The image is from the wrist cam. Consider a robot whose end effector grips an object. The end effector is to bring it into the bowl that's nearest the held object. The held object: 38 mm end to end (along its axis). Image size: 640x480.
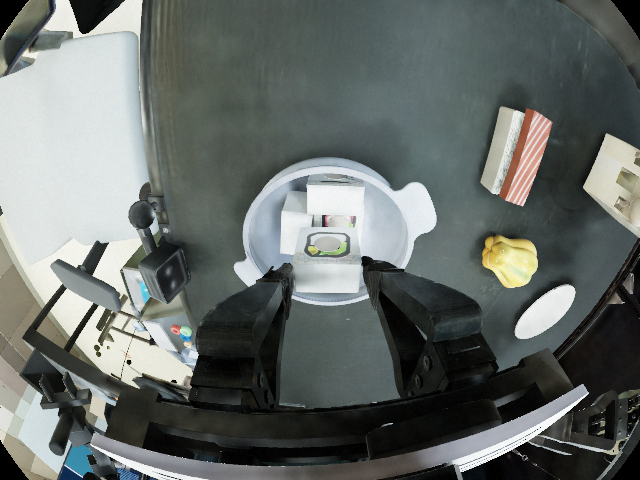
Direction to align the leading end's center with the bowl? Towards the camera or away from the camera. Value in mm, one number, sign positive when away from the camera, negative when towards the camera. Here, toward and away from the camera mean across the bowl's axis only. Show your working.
Leading end at (328, 240), bowl at (328, 249)
Gap along the axis ≈ 1.6 mm
Pushed straight in, it lands at (328, 239)
Its miss has a component of 9.5 px towards the camera
Scale that way ≈ 1.2 px/mm
Offset = 9.5 / 1.2 = 7.9 mm
=> 7.9
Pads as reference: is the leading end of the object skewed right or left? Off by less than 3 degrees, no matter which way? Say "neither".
Right
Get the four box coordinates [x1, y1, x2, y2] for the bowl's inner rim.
[249, 173, 407, 302]
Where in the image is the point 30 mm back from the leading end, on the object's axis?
(327, 270)
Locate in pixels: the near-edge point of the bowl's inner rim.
(329, 171)
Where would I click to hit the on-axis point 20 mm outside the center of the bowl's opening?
(328, 268)
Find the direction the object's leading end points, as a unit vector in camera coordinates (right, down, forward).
[0.04, -0.56, 0.83]
